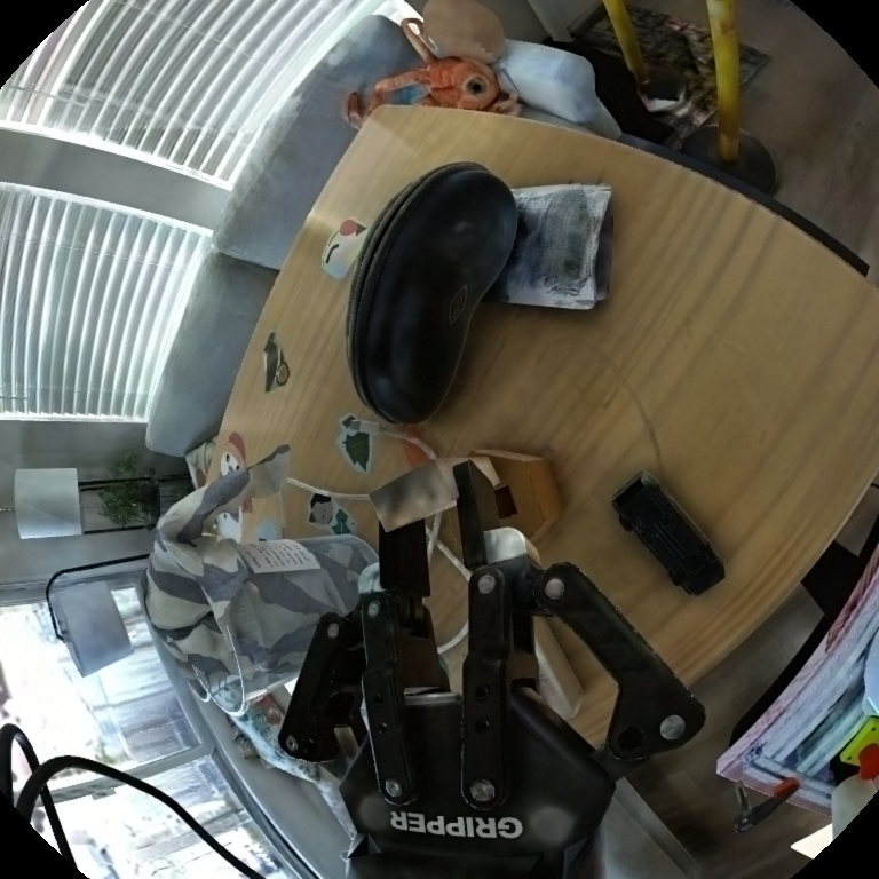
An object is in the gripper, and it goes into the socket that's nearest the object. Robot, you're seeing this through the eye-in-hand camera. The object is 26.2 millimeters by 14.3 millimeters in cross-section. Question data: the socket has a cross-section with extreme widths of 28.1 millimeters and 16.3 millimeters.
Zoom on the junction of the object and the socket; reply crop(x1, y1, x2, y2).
crop(290, 350, 590, 650)
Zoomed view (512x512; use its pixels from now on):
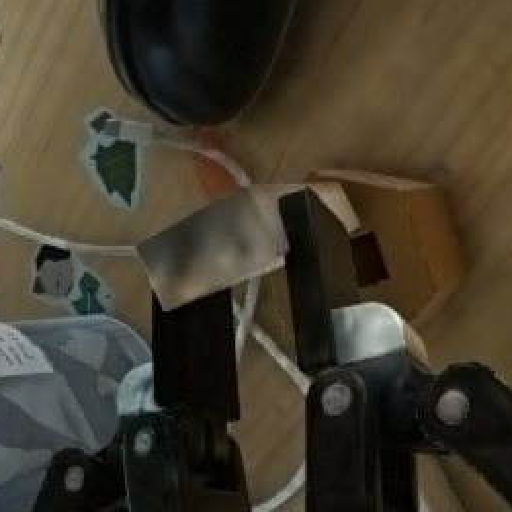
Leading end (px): (311, 224)
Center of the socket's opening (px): (340, 267)
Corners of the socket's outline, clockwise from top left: (294, 255), (372, 227), (390, 281), (310, 305)
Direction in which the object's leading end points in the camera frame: [0.35, 0.04, 0.94]
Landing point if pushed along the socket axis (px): (321, 222)
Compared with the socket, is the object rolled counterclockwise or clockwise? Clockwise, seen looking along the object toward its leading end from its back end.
Counterclockwise
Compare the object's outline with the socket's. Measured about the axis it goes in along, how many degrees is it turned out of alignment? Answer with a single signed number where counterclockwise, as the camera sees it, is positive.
+8 degrees
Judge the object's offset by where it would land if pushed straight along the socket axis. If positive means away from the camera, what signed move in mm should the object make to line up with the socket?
-2.6 mm
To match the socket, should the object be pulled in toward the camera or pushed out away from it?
Pulled in
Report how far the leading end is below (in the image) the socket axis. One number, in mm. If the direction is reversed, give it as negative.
-14.7
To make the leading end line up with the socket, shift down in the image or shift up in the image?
Down
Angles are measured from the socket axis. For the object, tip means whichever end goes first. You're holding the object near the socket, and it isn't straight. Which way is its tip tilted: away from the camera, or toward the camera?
away
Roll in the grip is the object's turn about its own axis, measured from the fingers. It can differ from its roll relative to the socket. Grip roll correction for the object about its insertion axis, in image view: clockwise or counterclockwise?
clockwise
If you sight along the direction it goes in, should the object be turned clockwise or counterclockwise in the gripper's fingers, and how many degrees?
Clockwise, 8 degrees
